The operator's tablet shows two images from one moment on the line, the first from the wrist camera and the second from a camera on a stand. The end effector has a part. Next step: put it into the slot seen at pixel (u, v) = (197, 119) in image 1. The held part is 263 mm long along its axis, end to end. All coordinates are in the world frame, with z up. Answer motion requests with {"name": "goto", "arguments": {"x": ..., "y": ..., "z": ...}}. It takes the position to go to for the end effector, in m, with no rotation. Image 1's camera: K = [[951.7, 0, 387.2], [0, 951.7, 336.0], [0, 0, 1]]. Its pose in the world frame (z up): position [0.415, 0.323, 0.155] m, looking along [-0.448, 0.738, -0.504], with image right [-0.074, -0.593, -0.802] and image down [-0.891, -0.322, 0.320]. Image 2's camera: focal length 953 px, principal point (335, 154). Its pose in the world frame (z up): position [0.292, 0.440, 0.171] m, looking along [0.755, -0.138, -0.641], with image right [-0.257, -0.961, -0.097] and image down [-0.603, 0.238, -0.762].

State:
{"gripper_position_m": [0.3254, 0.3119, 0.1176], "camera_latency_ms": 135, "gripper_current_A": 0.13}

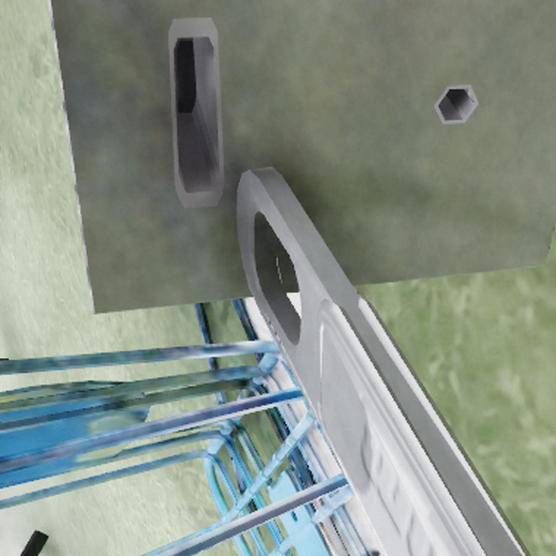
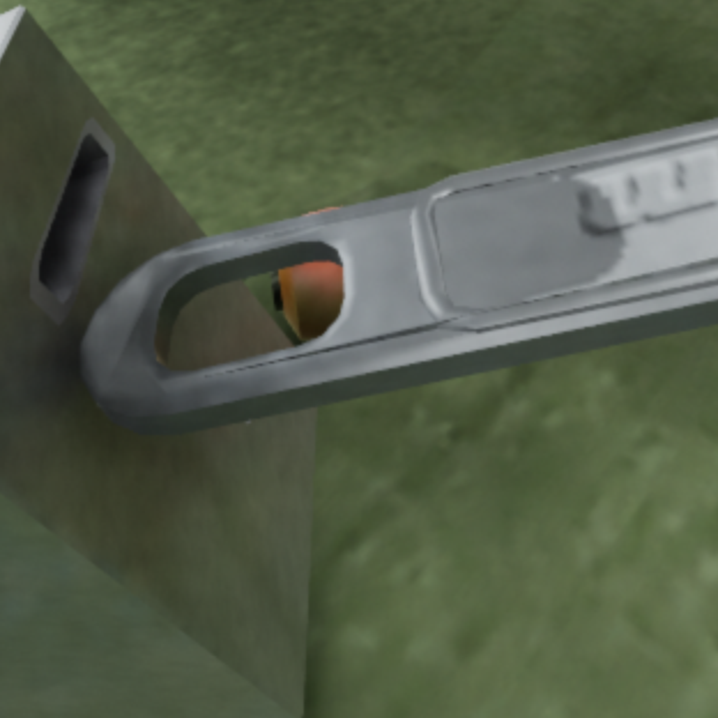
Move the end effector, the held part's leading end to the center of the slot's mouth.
{"name": "goto", "arguments": {"x": 0.3414, "y": 0.3105, "z": 0.1244}}
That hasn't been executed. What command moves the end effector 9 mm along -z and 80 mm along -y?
{"name": "goto", "arguments": {"x": 0.3254, "y": 0.2319, "z": 0.1086}}
